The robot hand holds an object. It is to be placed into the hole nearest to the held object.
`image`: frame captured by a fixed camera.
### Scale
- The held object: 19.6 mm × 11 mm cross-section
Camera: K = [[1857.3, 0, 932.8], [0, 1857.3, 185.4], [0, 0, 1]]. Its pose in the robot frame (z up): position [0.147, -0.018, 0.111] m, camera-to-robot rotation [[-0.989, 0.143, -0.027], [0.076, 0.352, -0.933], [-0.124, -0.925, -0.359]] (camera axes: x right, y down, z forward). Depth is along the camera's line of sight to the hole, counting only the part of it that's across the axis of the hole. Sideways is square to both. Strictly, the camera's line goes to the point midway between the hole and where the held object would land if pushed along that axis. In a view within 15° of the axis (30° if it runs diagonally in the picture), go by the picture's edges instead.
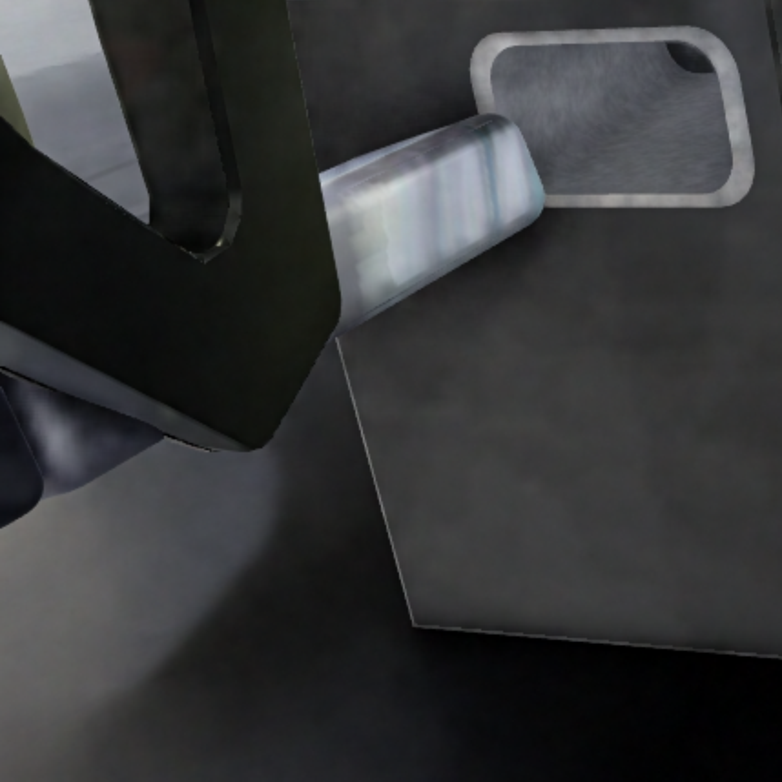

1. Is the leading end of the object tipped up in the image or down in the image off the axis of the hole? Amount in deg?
Down, 5 degrees

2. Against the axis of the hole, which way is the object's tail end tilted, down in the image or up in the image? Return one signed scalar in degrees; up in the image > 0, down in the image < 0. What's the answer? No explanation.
+5

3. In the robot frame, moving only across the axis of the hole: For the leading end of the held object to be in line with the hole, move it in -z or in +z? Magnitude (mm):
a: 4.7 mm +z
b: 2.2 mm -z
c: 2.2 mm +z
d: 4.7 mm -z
a

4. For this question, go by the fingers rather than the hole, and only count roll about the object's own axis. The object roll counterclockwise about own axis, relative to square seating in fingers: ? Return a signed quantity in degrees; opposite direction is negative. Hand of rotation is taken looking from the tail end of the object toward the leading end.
+14

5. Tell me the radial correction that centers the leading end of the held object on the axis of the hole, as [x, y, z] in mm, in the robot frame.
[-13.9, 5.6, 4.7]

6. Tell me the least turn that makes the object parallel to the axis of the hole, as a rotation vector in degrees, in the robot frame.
[-6, 2, 0]

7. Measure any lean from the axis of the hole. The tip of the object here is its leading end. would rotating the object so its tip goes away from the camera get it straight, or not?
no

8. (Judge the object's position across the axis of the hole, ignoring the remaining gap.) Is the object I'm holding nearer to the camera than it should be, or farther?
It's farther than it should be.

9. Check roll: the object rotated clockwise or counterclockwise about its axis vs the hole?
Counterclockwise

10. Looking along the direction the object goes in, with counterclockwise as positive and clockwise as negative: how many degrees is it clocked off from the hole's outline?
15°

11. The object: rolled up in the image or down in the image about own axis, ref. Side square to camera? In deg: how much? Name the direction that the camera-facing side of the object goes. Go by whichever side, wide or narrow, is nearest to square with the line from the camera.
Down, 7 degrees
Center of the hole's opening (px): [610, 119]
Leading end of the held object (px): [459, 182]
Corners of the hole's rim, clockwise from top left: [482, 46], [712, 39], [739, 194], [515, 194]
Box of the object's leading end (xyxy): [370, 111, 550, 250]
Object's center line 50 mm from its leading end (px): [67, 381]
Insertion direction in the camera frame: [0.30, -0.38, 0.88]
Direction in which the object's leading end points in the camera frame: [0.31, -0.28, 0.91]
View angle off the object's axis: 36 degrees
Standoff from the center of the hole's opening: 3.6 mm
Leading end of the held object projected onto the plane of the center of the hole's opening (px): [478, 167]
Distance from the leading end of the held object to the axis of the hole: 15.7 mm
